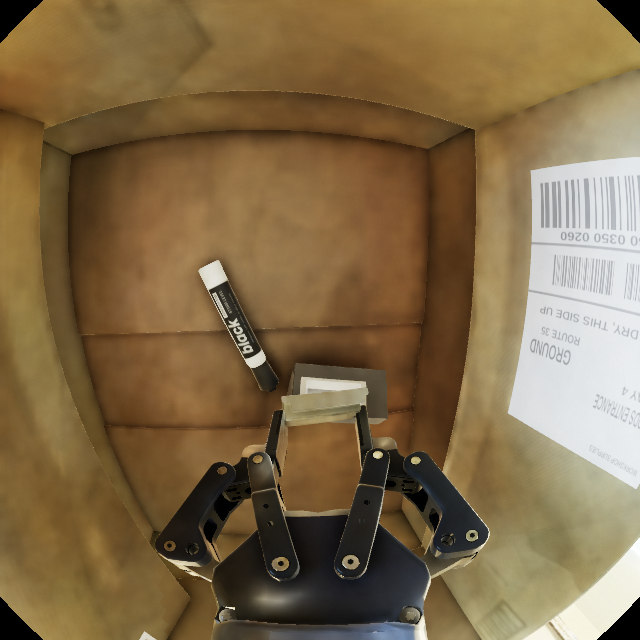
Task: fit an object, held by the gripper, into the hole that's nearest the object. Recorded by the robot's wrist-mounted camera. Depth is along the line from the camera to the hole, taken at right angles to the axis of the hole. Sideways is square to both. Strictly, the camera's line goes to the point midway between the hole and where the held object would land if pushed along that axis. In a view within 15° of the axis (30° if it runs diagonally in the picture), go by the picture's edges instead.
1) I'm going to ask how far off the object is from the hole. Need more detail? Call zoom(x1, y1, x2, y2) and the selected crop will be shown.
zoom(230, 320, 430, 520)
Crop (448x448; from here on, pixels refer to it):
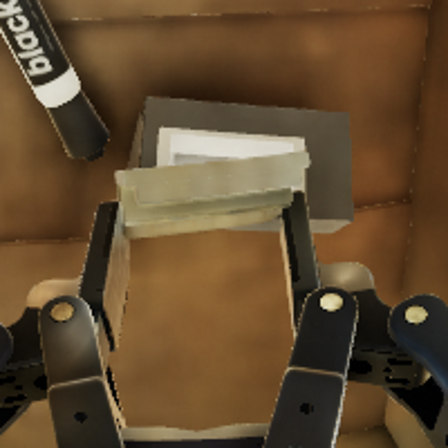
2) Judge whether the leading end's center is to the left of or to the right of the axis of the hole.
Left
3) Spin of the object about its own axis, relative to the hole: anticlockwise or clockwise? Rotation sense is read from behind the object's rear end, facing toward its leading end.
Anticlockwise
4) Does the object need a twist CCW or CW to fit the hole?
It needs an 11° twist CW.
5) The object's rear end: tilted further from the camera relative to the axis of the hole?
No
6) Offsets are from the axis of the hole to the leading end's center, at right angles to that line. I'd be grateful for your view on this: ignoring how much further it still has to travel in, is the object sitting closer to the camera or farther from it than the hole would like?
closer
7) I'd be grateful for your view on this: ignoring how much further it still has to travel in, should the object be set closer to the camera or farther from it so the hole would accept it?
farther
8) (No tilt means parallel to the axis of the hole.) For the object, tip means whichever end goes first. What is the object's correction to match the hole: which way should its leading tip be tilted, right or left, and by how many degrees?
Right, 10 degrees
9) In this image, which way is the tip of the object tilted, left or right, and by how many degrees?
Left, 10 degrees
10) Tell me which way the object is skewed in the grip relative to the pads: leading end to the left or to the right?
Left
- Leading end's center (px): [193, 197]
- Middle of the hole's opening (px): [232, 166]
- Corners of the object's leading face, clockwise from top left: [114, 170], [262, 156], [269, 221], [121, 239]
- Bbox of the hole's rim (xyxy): [167, 133, 293, 198]
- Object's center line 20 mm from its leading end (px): [205, 200]
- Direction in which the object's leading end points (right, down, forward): [-0.17, 0.26, 0.95]
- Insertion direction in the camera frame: [-0.12, 0.50, 0.86]
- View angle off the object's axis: 9 degrees
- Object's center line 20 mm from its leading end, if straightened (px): [201, 180]
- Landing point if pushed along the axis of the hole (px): [181, 220]
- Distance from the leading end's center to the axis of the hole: 27 mm
